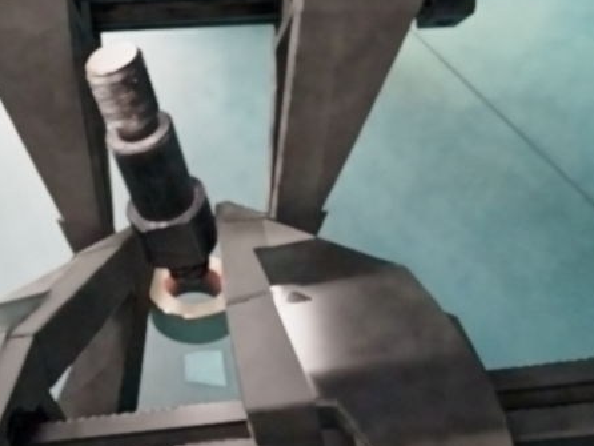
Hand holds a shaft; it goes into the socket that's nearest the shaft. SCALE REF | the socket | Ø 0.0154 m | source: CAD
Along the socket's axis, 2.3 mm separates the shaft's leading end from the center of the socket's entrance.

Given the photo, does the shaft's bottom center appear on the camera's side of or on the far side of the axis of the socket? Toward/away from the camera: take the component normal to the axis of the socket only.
far side
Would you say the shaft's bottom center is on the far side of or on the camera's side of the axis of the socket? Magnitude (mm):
3 mm to the far side
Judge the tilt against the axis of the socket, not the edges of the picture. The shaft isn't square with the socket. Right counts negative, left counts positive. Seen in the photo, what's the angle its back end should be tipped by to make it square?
-12°
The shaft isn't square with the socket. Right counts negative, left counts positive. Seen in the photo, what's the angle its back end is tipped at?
12°
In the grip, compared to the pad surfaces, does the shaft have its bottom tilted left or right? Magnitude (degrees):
0°
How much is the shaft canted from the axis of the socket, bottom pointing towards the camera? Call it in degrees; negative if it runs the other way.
-12
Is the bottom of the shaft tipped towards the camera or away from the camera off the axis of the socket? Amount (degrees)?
12° away
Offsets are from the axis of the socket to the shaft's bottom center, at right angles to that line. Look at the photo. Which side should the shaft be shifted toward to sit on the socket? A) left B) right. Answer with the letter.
B
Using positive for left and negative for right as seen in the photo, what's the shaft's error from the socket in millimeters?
+1 mm
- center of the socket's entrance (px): (194, 283)
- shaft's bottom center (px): (190, 268)
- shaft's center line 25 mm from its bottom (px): (166, 204)
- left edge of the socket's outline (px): (165, 284)
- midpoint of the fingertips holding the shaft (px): (182, 228)
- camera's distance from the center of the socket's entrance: 15.9 cm
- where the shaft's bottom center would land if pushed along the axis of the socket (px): (190, 275)
